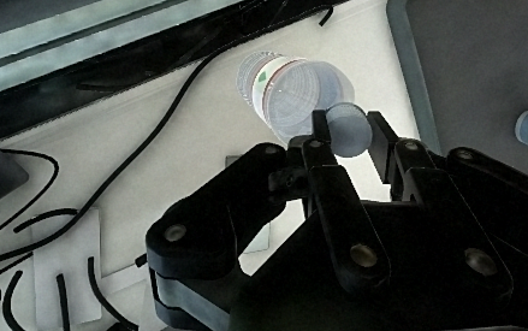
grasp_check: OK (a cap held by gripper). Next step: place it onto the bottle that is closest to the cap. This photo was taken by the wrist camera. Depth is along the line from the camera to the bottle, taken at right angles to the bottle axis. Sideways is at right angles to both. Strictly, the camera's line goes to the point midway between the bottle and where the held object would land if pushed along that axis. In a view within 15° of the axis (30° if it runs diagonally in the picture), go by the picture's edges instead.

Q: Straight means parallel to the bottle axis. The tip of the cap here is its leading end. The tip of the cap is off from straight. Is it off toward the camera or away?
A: away
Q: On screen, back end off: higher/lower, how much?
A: Lower, 17°
